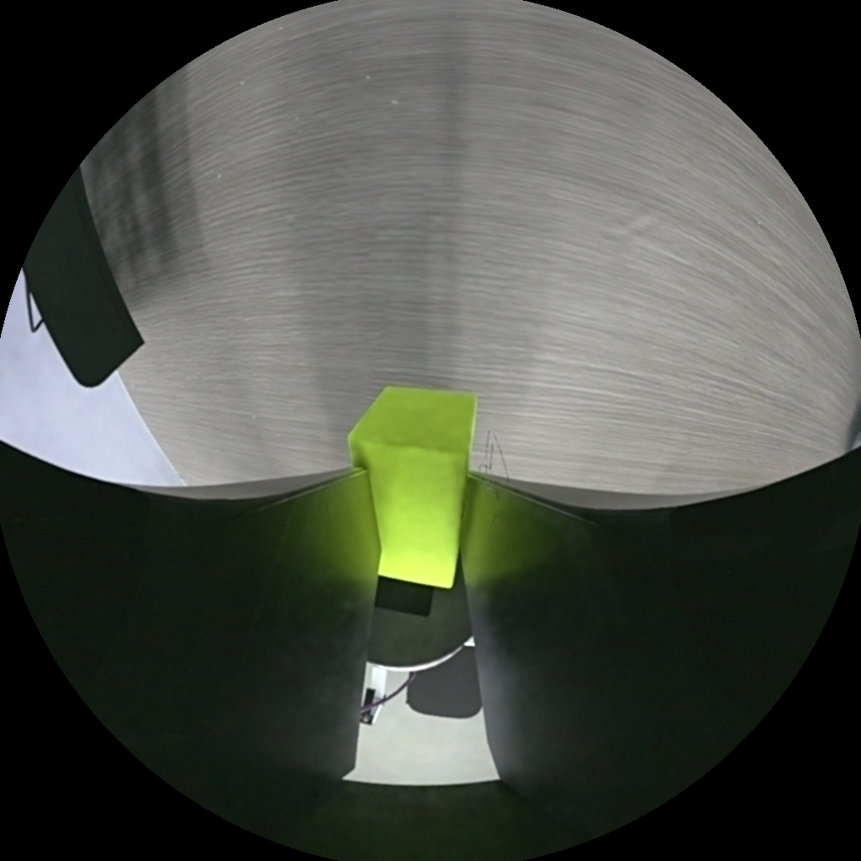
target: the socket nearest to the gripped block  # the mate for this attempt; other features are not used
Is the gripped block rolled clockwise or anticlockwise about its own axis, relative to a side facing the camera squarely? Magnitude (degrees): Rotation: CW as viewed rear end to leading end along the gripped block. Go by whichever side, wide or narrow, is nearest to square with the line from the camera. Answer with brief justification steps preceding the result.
Across its leading end, its midline runs from (385, 543) to (457, 555)
Square to the camera, that would run from (383, 549) to (457, 548)
So it's rolled about 13° clockwise
=> 13° clockwise

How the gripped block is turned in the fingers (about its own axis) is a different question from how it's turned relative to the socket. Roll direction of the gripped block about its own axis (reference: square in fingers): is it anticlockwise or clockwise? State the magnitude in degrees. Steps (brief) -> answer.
Across its leading end, its midline runs from (385, 543) to (457, 555)
Square in the fingers, that would run from (383, 549) to (457, 549)
So it's rolled about 12° clockwise
=> 12° clockwise

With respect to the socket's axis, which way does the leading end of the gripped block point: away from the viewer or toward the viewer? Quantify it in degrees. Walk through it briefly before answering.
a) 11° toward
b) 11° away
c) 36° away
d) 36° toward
Leading end at (420, 549)
50 mm back along its center line: (419, 413)
If it were straight, that would be at (420, 441)
The difference has a component of 30.6 px away from the viewer
At about 3.21 px/mm, that's 30.6 / 3.21 = 9.5 mm
Its rear end leans asin(9.5 / 50) = 11° that way, so its leading end points toward the viewer
=> a

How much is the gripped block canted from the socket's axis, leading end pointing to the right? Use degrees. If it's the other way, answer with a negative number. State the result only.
-1

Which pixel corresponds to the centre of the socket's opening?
(399, 574)

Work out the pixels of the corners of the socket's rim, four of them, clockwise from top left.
(373, 535), (441, 546), (429, 617), (353, 601)

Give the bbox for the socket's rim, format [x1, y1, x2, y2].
[353, 535, 441, 617]

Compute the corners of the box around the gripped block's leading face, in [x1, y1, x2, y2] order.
[373, 515, 462, 589]

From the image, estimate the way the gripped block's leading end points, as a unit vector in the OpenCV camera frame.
[-0.02, 0.85, 0.52]

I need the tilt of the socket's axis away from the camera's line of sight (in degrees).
20

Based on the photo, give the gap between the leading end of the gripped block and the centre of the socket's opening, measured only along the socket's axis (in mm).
24.9

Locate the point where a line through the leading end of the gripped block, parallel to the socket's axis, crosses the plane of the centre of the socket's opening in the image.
(420, 575)
